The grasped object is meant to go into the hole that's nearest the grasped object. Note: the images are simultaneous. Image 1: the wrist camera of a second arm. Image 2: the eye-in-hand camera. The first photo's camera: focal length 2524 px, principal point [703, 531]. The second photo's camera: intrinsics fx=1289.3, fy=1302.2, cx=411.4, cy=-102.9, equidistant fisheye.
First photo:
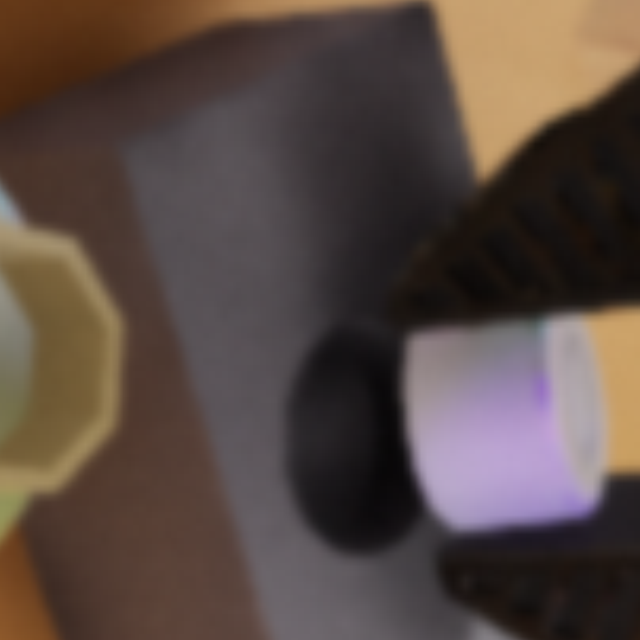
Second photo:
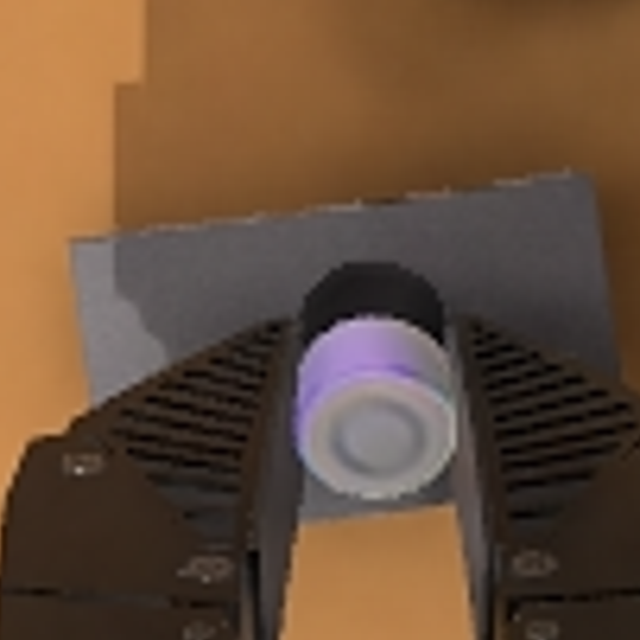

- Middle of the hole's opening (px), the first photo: [365, 438]
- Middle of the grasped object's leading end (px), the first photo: [438, 419]
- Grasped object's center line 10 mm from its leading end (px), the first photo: [531, 407]
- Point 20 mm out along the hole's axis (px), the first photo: [520, 440]
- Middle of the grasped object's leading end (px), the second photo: [374, 380]
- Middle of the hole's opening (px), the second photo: [372, 337]
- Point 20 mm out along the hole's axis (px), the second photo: [370, 354]
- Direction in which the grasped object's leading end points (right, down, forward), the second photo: [-0.04, -0.18, 0.98]
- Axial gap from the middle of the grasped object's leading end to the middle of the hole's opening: 5 mm
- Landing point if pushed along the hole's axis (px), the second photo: [375, 375]
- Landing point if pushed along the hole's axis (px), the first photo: [401, 418]
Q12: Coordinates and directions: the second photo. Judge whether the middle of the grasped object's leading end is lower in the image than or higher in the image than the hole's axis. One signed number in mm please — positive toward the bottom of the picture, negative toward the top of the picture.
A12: 6
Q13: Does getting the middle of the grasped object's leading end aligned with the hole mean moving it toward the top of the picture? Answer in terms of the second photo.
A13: Yes
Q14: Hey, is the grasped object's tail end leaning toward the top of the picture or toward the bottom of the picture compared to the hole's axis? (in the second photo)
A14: Down
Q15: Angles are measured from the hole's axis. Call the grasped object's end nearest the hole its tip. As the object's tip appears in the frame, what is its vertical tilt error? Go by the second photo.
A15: Tip tilted up
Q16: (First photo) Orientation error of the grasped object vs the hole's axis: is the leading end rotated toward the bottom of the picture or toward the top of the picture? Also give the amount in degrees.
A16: 7° down
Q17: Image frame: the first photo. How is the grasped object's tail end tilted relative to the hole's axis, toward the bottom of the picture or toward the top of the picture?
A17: Up
